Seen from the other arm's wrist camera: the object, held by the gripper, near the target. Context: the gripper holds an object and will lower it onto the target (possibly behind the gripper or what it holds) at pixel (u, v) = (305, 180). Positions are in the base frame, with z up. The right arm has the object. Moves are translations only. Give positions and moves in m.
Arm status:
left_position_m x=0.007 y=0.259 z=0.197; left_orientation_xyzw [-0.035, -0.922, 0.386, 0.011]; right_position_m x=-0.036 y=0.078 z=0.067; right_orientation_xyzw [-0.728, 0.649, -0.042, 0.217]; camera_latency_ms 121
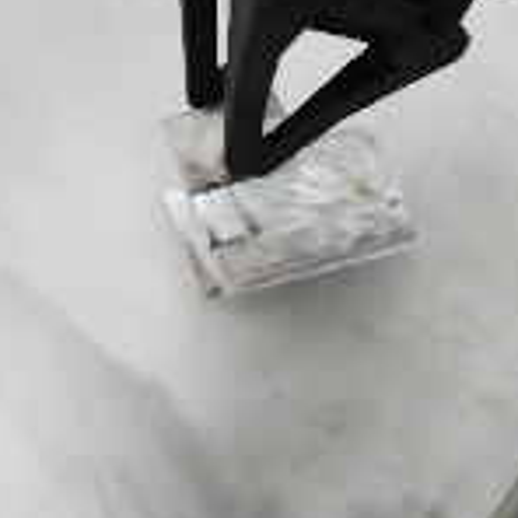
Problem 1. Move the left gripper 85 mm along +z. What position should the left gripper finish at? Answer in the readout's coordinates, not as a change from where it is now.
x=0.007 y=0.259 z=0.282
